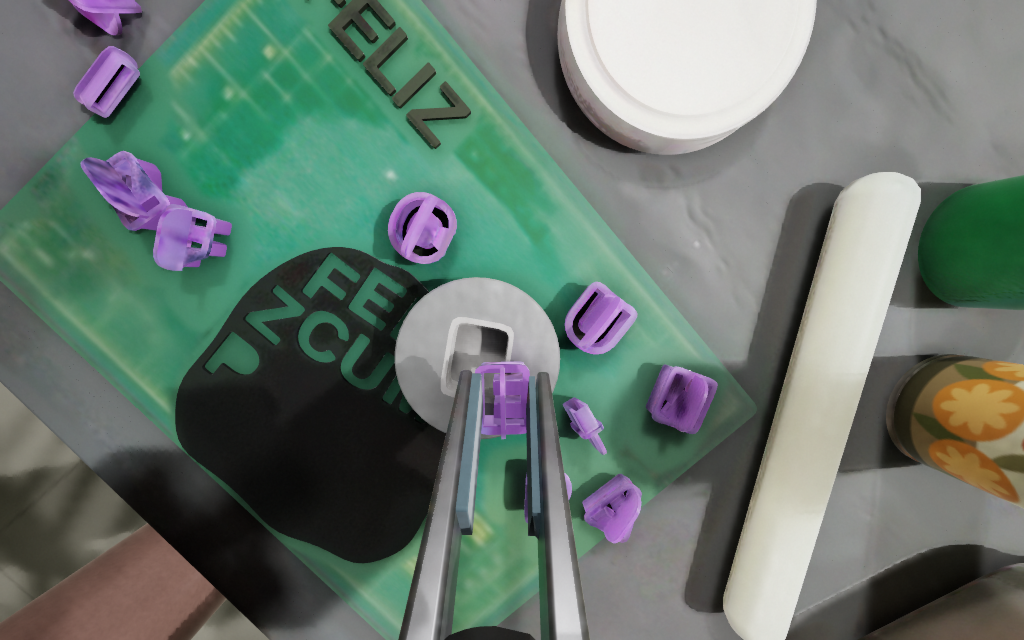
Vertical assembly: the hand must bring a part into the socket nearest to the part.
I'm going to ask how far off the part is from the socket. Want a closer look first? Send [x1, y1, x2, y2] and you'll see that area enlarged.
[400, 250, 640, 490]
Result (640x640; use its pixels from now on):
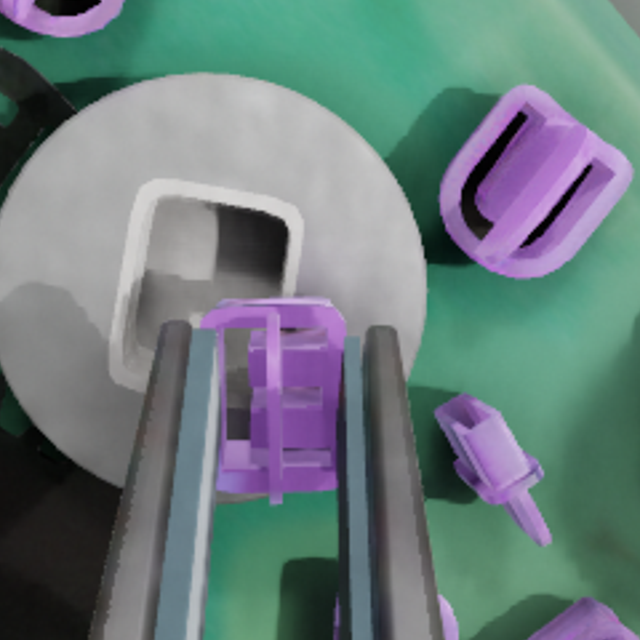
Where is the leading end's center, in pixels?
(276, 373)
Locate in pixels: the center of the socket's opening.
(207, 295)
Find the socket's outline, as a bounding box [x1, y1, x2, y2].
[116, 189, 298, 398]
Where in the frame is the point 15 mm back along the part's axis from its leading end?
(275, 409)
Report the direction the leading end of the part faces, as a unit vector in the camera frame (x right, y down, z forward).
[-0.01, -0.13, 0.99]
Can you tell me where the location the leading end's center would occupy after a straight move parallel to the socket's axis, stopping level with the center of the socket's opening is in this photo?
(277, 366)
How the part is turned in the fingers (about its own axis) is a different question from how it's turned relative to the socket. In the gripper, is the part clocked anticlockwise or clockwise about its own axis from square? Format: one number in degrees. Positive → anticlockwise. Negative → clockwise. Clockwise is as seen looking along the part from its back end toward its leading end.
2.5
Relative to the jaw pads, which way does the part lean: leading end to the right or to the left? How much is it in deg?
0.4° left
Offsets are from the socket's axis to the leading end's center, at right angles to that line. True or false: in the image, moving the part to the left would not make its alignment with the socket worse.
True
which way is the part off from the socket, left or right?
right
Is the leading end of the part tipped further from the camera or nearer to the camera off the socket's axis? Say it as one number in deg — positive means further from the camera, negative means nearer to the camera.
-1.0
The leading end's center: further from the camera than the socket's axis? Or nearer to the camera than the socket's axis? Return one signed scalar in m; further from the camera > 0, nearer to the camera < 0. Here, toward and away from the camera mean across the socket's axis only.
0.010
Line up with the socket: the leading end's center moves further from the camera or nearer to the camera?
nearer
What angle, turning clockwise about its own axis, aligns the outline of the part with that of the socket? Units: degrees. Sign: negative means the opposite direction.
11.4
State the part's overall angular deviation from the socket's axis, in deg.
1.2
